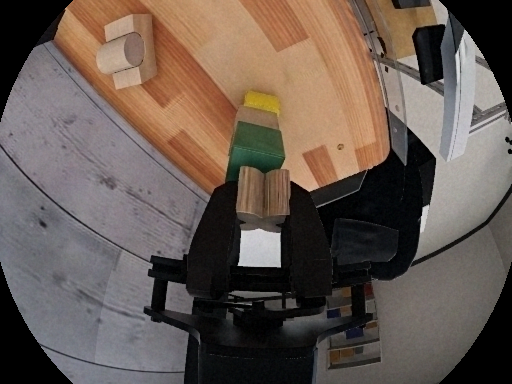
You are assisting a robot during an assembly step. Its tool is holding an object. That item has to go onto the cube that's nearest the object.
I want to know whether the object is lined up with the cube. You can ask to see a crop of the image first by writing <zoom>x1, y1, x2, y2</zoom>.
<zoom>180, 100, 330, 250</zoom>
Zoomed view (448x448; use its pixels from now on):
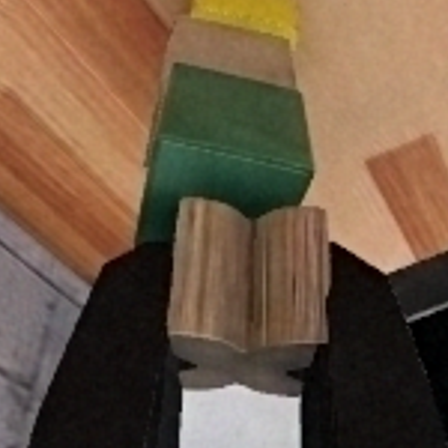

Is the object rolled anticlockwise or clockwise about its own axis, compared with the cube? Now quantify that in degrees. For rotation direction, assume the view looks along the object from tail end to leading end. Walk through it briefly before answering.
Across its leading end, its midline runs from (179,237) to (315,247)
Matched to the cube, that would run from (180,229) to (311,254)
So it's rolled about 11° anticlockwise
=> 11° anticlockwise

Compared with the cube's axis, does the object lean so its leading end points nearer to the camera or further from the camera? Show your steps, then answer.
If it were straight, the object would be seen about 45° from end-on
It's seen about 55° from end-on
Its tail end leans 55 - 45 = 10° further from the camera, so its leading end points nearer to the camera
=> nearer
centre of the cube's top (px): (218,214)
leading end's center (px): (247,242)
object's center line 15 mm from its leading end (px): (244,317)
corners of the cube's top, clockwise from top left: (154,134), (319,171), (268,277), (131,252)
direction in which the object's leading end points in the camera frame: [0.06, -0.85, 0.52]
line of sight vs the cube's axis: 42°
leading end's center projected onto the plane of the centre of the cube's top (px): (247,220)
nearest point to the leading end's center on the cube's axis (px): (217,236)
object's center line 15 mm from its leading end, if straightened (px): (247,308)
